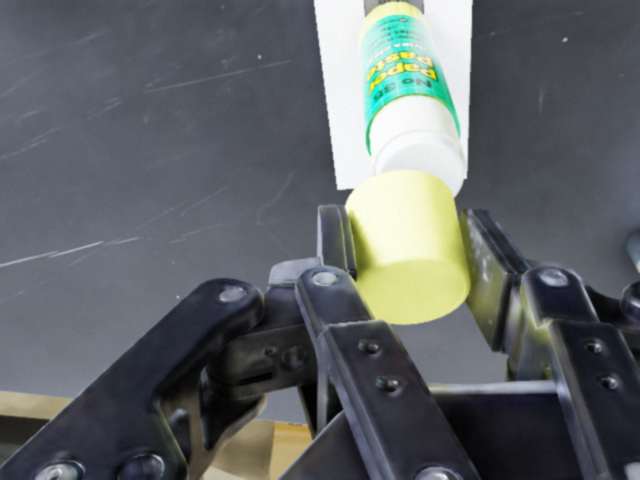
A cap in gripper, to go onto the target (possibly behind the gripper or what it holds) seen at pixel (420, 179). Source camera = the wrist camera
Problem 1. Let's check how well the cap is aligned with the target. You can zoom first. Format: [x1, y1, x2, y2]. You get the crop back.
[280, 60, 540, 320]
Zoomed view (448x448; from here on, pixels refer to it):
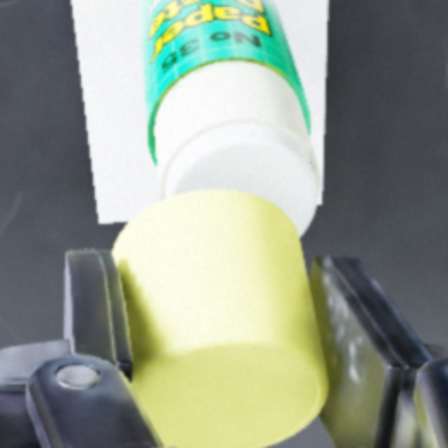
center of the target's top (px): (242, 205)
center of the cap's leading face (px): (205, 256)
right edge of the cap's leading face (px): (299, 240)
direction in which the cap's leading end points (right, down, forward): [-0.02, -0.77, 0.64]
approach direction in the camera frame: [0.02, -0.62, 0.78]
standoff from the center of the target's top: 8 mm
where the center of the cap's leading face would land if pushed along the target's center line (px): (201, 227)

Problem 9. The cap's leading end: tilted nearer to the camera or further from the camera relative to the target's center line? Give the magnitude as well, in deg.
nearer, 11.9°

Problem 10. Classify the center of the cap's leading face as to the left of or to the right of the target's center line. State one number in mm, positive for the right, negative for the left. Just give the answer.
-7

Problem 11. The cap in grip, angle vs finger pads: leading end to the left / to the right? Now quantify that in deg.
right, 0.7°
